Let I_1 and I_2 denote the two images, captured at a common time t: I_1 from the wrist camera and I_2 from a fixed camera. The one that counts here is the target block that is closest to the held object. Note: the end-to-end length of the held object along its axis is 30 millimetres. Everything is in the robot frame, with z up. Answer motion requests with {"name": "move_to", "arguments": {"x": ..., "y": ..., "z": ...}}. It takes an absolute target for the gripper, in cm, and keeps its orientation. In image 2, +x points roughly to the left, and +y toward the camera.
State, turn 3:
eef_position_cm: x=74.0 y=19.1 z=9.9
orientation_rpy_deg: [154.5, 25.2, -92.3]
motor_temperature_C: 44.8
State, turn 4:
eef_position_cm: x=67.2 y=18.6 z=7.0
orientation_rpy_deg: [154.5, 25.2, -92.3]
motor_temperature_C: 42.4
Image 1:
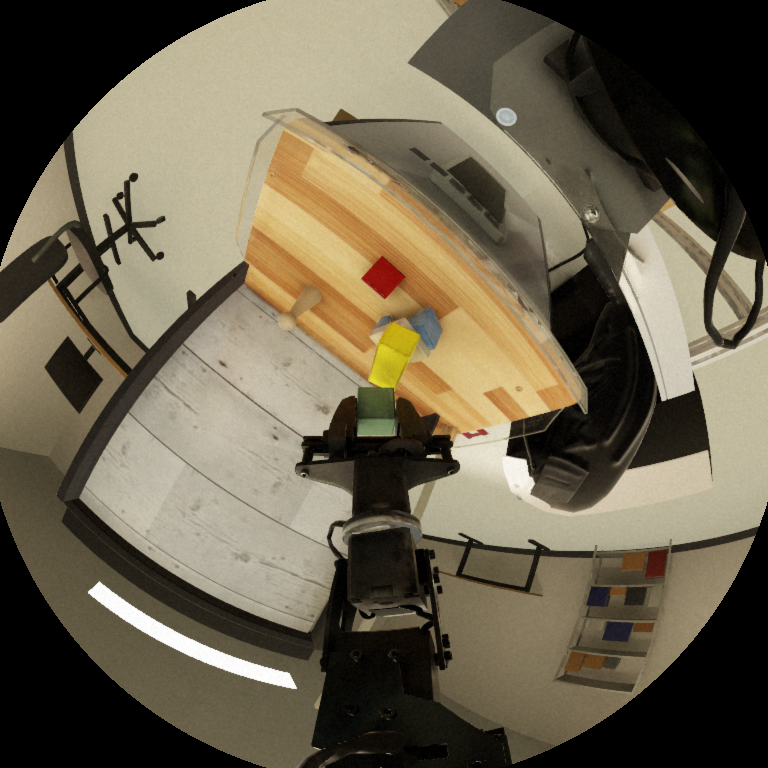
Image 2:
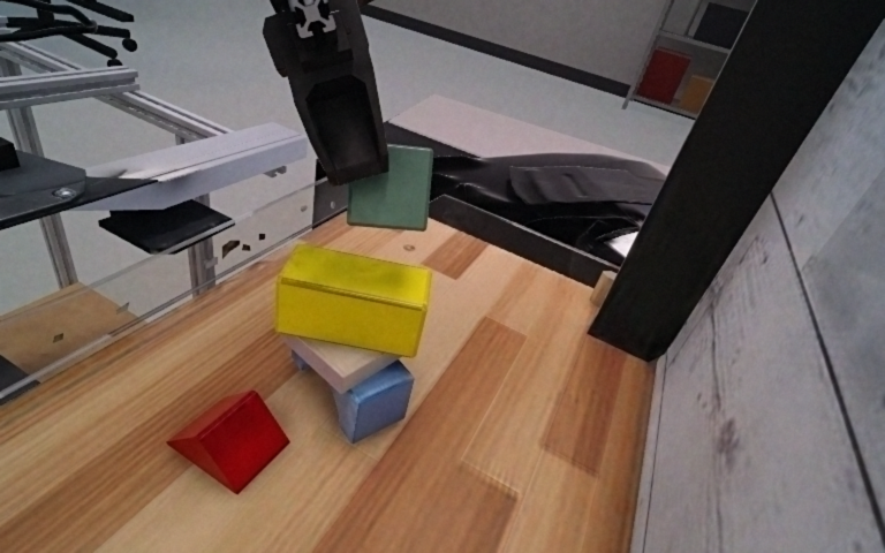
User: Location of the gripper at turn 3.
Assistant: x=74.0 y=19.1 z=9.9
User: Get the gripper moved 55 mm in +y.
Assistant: {"name": "move_to", "arguments": {"x": 67.2, "y": 24.1, "z": 7.0}}
